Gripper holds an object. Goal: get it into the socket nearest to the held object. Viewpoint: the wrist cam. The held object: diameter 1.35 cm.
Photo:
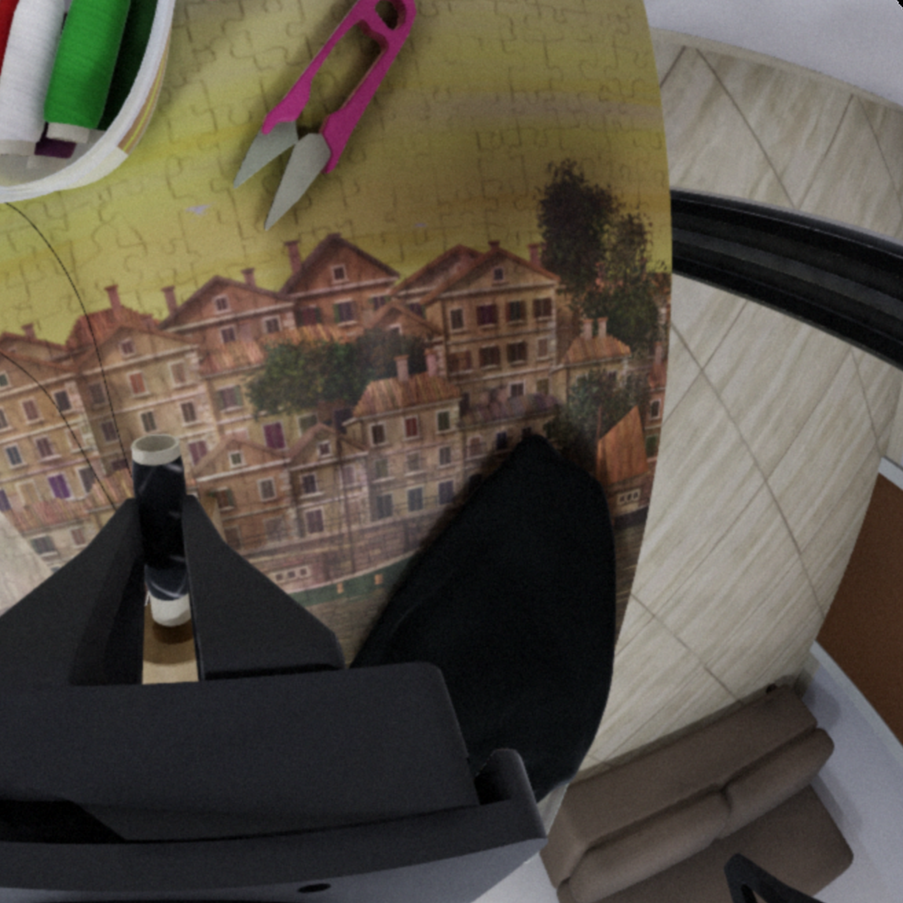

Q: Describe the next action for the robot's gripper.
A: Swing the object's rear end 9 degrees left, pivoting on its leading end. Move the object 2.0 mm closer to the camera. Then push it straight in.

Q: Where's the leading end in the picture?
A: (172, 612)

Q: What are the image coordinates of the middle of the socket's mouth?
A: (178, 625)

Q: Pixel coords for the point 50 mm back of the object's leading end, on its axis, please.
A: (156, 451)

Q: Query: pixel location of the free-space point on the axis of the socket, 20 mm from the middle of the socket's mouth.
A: (160, 569)

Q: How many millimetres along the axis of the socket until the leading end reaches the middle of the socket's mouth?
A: 3.4 mm

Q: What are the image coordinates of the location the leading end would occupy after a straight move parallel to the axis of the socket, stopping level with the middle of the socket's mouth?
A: (175, 621)

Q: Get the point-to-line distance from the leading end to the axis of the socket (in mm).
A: 2.0 mm
